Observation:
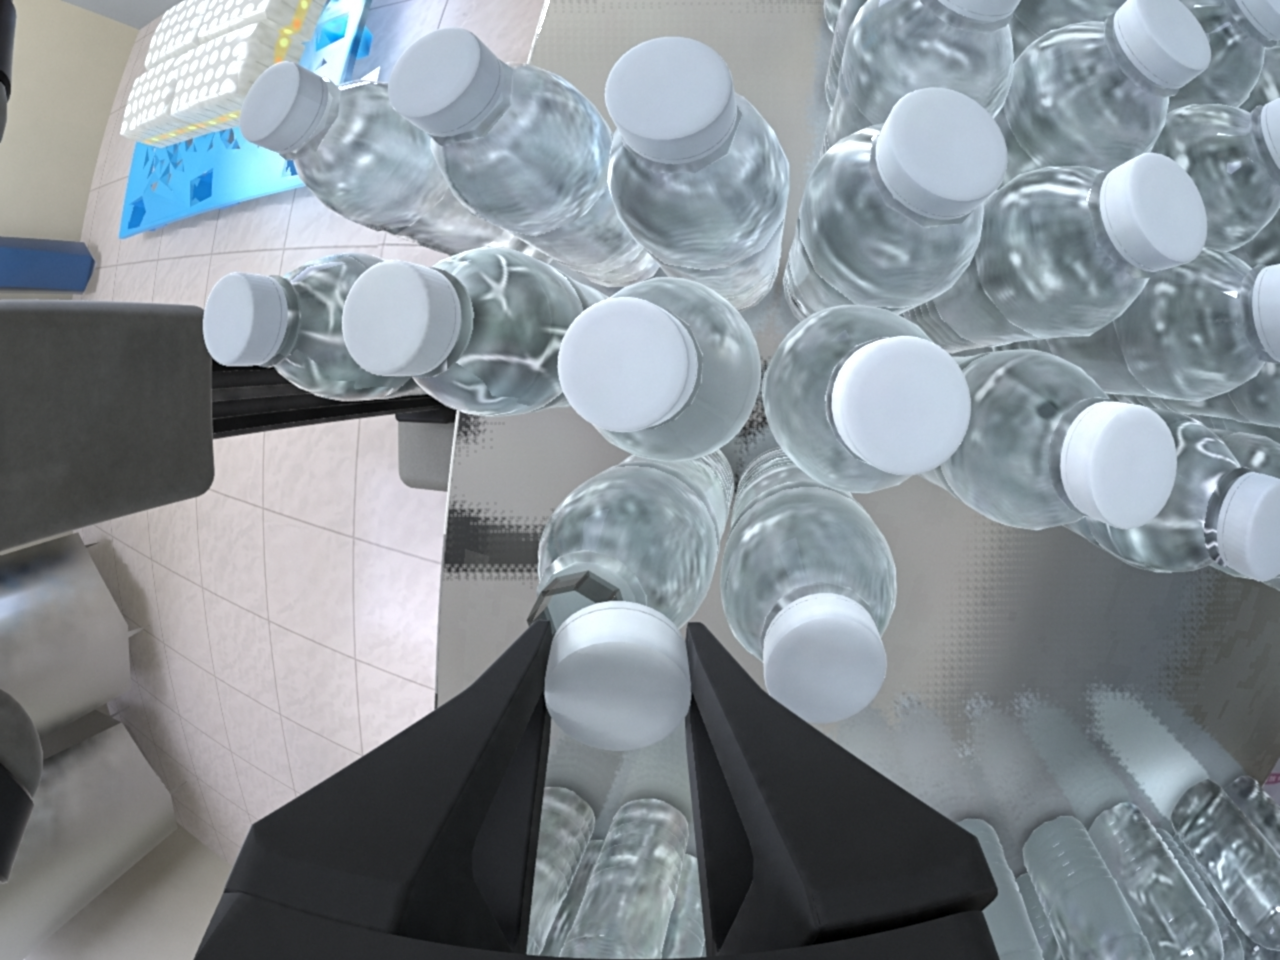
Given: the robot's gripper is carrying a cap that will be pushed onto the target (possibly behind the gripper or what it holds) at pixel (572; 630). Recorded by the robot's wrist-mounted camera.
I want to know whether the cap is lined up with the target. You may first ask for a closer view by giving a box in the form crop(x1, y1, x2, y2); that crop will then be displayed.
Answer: crop(410, 440, 760, 790)
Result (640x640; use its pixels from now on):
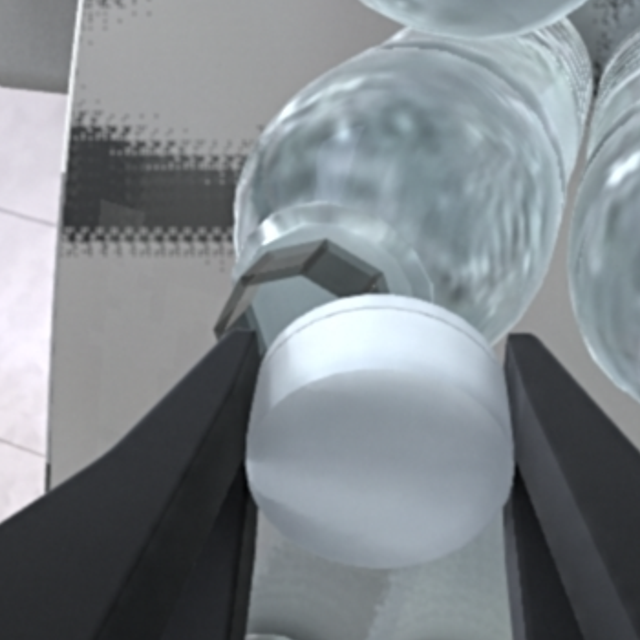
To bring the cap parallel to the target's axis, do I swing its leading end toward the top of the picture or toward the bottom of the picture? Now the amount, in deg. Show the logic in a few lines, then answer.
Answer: Leading end at (381, 398)
10 mm back along its center line: (380, 453)
If it were straight, that would be at (359, 441)
The difference has a component of 11.6 px toward the bottom of the picture
At about 8.06 px/mm, that's 11.6 / 8.06 = 1.4 mm
Its back end leans asin(1.4 / 10) = 8° that way, so its leading end points toward the top of the picture
So: 8° down
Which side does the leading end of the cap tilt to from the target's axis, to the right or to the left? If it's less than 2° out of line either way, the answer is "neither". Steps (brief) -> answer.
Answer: Leading end at (381, 398)
10 mm back along its center line: (380, 453)
If it were straight, that would be at (359, 441)
The difference has a component of 20.1 px to the right
At about 9.28 px/mm, that's 20.1 / 9.28 = 2.2 mm
Its back end leans asin(2.2 / 10) = 13° that way, so its leading end points to the left
So: left
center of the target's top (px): (296, 347)
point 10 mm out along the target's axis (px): (271, 380)
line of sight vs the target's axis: 31°
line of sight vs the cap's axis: 36°
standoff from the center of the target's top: 13.4 mm
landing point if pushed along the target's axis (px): (407, 350)
